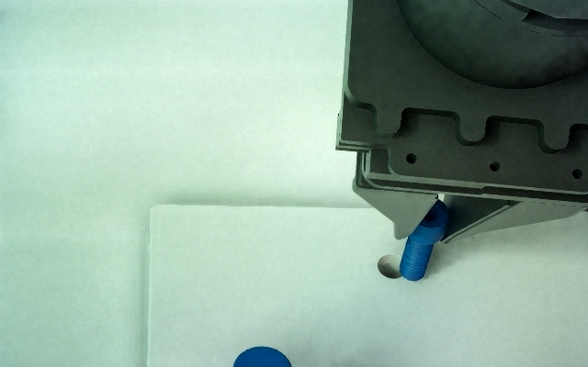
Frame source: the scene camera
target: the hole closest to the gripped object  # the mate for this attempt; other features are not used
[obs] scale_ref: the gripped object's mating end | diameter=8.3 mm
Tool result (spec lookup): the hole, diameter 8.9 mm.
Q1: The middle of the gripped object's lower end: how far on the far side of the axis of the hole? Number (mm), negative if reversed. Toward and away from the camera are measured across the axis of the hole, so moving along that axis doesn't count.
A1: -1

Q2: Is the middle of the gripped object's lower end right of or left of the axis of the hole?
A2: Right

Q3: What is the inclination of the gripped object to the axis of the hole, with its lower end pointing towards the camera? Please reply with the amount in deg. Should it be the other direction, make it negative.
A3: 4

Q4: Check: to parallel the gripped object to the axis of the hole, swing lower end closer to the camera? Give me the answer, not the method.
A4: No
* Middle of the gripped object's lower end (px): (411, 270)
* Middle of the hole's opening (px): (392, 266)
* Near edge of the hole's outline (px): (389, 277)
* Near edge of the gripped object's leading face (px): (409, 280)
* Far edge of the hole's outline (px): (395, 254)
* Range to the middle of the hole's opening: 47.2 cm
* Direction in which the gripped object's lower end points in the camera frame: [-0.11, 0.66, 0.74]
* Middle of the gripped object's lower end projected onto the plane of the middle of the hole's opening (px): (411, 273)
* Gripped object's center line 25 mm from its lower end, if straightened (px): (424, 222)
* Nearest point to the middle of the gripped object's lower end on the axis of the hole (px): (393, 263)
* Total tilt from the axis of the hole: 4°
